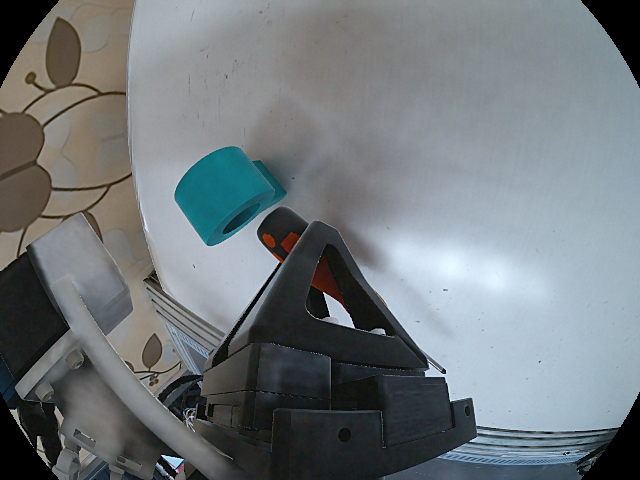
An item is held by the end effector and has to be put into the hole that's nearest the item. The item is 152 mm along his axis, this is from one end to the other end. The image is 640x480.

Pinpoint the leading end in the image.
(266, 216)
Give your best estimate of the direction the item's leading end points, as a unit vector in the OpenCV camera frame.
[-0.74, -0.67, -0.06]
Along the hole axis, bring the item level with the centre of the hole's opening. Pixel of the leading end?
(256, 204)
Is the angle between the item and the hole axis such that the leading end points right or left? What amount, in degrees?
Left, 8 deg
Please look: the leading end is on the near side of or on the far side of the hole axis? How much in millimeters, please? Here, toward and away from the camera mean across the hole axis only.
Can't tell exactly from this view: somewhere between 10.0 mm to the near side and 1.0 mm to the far side. A closer look or another angle would help.
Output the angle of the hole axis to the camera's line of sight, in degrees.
78 deg
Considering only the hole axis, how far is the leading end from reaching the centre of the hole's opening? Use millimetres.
8.5 mm
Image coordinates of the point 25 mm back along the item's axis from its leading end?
(302, 249)
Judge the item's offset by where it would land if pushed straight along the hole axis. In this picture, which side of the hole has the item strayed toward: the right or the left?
It has strayed toward the right.
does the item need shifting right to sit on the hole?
no
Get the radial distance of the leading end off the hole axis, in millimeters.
11.7 mm
